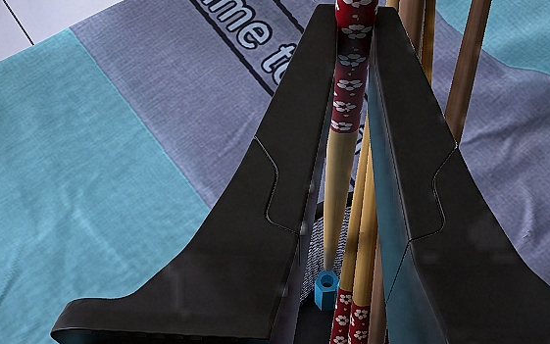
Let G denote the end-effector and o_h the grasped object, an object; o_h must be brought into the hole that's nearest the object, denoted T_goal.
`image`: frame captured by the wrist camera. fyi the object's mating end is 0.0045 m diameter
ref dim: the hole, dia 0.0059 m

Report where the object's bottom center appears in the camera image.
x=328, y=267
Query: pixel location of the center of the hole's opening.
x=327, y=281
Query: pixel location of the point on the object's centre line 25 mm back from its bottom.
x=329, y=253
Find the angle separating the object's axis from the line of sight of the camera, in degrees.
14
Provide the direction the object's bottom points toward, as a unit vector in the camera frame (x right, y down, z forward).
[0.03, 0.37, 0.93]
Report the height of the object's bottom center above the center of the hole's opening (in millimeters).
18
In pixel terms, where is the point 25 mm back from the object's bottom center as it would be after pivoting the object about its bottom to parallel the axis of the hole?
x=329, y=249
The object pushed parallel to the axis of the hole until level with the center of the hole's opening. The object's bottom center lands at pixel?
x=327, y=280
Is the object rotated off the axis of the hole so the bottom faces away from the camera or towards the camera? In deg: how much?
4° away
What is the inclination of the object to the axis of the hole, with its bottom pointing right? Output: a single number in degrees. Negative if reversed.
-1
